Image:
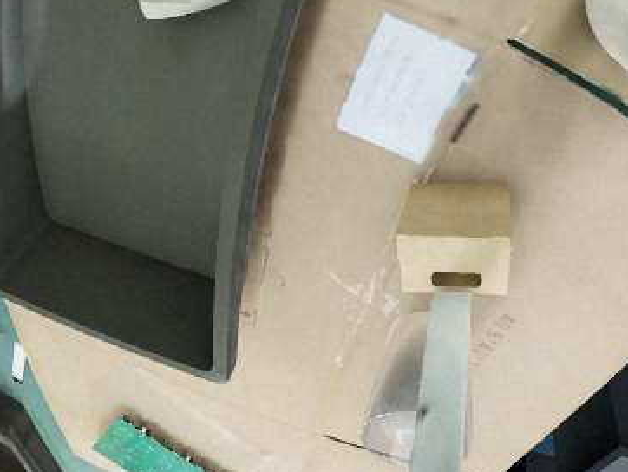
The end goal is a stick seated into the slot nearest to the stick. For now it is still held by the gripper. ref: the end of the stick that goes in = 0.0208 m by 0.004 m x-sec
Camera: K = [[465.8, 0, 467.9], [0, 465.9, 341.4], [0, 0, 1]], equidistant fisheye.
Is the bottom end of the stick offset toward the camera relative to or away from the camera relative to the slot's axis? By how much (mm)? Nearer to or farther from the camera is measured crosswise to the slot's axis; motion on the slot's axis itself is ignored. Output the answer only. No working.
away, 8 mm

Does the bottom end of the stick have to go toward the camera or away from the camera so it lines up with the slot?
toward

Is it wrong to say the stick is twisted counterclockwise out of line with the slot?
No

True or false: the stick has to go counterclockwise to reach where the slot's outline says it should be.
False.

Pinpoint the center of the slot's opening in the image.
[456, 279]

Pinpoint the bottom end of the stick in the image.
[451, 293]

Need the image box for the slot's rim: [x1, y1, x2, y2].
[430, 272, 481, 287]

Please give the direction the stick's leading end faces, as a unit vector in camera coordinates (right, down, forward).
[0.05, -0.74, 0.68]

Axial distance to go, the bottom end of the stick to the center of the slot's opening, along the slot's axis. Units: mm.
2 mm

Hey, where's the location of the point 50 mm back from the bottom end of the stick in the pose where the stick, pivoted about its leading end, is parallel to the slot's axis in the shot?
[444, 366]

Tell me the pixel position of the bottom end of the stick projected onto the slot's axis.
[456, 281]

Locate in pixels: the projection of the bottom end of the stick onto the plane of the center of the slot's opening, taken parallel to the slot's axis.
[451, 292]
